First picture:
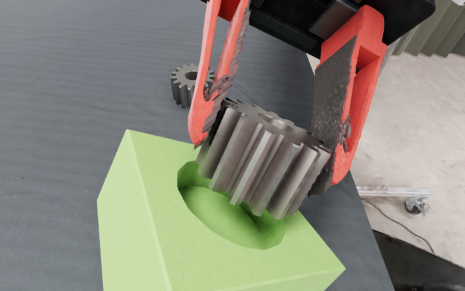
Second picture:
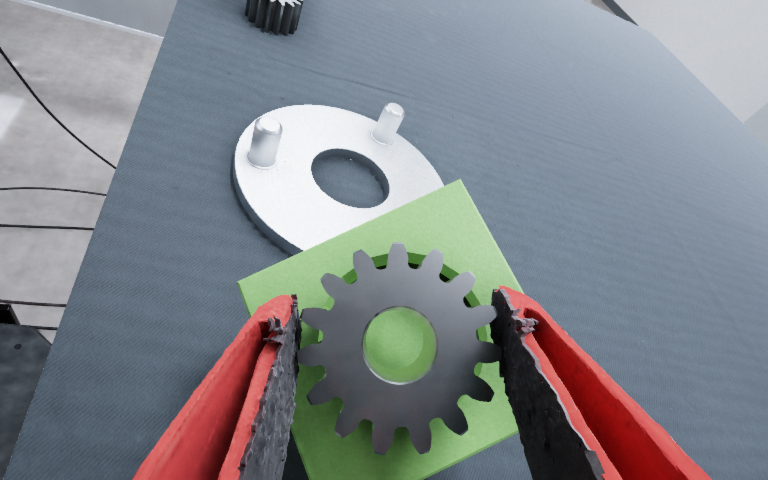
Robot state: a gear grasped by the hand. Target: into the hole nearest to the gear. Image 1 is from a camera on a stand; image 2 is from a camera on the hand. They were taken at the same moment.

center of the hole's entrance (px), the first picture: [233, 197]
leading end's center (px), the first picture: [246, 181]
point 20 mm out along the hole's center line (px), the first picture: [260, 157]
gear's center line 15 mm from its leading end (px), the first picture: [263, 148]
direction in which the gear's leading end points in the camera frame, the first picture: [-0.40, 0.86, 0.31]
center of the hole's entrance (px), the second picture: [401, 333]
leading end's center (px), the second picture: [394, 339]
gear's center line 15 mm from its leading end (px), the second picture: [397, 341]
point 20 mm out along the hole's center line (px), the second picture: [399, 330]
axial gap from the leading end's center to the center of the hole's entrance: 7.7 mm
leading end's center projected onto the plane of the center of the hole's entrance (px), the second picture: [395, 340]
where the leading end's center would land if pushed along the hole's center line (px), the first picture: [236, 196]
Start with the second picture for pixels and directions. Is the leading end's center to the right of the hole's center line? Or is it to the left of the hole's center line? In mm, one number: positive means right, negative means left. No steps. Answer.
-1.6
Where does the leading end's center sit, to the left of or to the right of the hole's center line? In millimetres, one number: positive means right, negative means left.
-1.6
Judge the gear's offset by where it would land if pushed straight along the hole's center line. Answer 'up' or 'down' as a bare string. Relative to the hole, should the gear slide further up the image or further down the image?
up
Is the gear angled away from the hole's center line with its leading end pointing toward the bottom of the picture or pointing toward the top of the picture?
up
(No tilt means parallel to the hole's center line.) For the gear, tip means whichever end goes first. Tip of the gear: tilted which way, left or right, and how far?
5° to the left
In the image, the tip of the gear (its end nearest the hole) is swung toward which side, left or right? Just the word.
left
